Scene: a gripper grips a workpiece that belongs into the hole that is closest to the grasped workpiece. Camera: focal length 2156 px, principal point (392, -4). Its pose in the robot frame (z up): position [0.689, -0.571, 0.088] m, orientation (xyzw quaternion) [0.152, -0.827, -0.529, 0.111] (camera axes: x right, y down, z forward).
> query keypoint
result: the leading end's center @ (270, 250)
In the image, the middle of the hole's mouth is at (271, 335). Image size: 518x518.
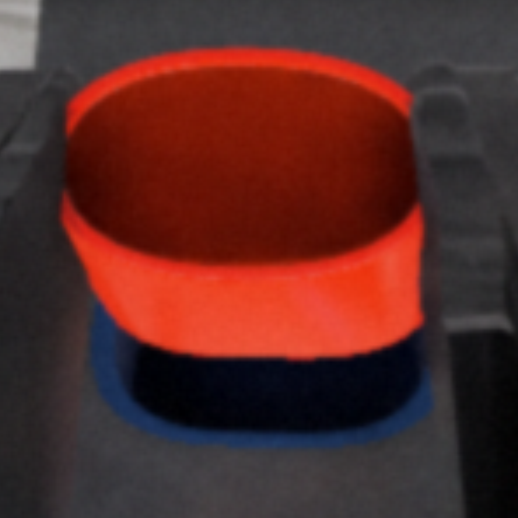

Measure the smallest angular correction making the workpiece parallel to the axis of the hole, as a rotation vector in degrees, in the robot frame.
[7, 3, -2]
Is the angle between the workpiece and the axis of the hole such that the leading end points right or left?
right
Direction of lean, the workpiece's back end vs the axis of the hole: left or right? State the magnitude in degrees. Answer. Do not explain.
left, 2°
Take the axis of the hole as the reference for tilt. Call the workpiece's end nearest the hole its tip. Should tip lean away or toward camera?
toward
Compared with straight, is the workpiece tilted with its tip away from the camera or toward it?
It's tilted with its tip away from the camera.
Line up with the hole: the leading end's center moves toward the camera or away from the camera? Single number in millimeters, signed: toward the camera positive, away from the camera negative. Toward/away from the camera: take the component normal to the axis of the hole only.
0
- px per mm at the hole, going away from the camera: 11.1
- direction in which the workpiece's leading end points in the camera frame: [0.00, 0.30, 0.96]
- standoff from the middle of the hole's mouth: 25 mm
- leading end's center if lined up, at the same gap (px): (263, 248)
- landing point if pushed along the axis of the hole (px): (277, 336)
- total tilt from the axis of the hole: 7°
